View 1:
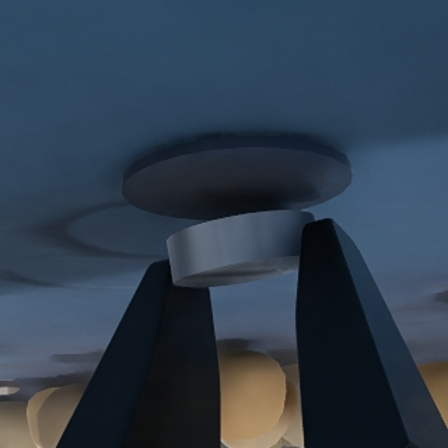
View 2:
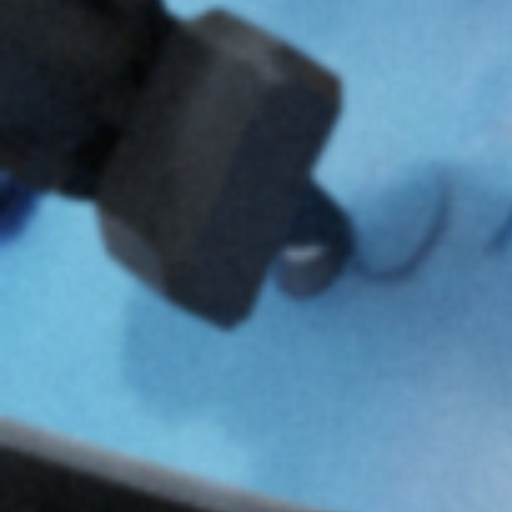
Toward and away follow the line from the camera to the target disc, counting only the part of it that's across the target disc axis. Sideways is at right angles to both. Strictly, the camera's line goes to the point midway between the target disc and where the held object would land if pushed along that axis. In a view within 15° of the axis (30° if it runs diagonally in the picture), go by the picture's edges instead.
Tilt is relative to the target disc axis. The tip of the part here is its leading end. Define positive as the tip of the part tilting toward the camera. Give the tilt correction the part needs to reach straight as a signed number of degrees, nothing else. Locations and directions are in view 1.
-4.8
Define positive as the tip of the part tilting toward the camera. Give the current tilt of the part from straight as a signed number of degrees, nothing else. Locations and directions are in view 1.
4.8
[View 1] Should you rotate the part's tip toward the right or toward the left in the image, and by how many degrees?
Toward the right, 6.0°
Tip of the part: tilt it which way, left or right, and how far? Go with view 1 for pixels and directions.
6.0° to the right
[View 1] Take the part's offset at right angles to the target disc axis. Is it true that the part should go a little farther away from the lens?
No
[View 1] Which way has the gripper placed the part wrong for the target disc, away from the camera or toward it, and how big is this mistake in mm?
Away from the camera, 5 mm.
